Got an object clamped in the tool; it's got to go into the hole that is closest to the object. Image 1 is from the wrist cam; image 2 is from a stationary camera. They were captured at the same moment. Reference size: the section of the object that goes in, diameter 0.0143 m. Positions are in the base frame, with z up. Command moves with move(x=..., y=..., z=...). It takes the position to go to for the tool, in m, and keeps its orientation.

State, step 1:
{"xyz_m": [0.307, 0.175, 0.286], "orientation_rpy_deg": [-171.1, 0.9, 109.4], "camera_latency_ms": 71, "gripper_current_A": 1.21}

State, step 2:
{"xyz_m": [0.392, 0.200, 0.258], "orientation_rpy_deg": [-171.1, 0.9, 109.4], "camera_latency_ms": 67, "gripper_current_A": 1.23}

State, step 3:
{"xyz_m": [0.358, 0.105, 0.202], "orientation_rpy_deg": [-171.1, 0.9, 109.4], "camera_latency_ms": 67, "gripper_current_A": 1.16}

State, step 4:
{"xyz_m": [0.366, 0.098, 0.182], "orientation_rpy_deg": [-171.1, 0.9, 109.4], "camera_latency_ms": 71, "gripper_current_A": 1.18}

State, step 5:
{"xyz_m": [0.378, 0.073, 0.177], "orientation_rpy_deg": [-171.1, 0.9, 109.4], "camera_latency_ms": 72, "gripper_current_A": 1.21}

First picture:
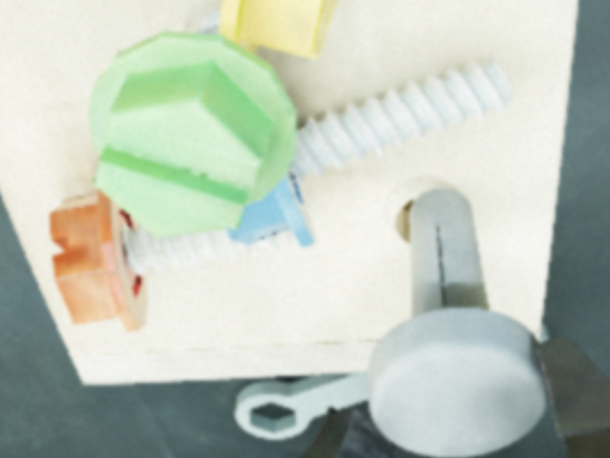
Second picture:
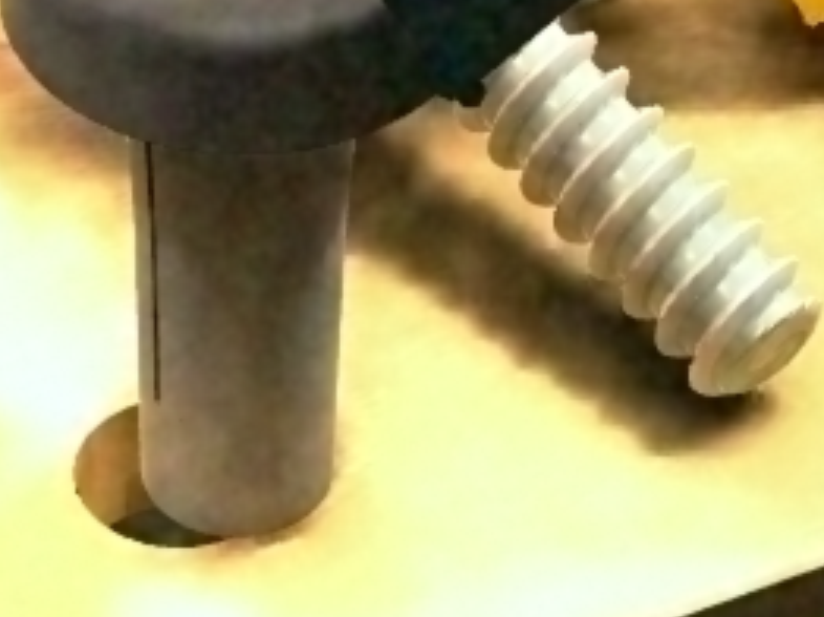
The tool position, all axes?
[0.378, 0.073, 0.177]

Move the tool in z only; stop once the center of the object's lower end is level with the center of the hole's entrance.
move(x=0.378, y=0.073, z=0.176)
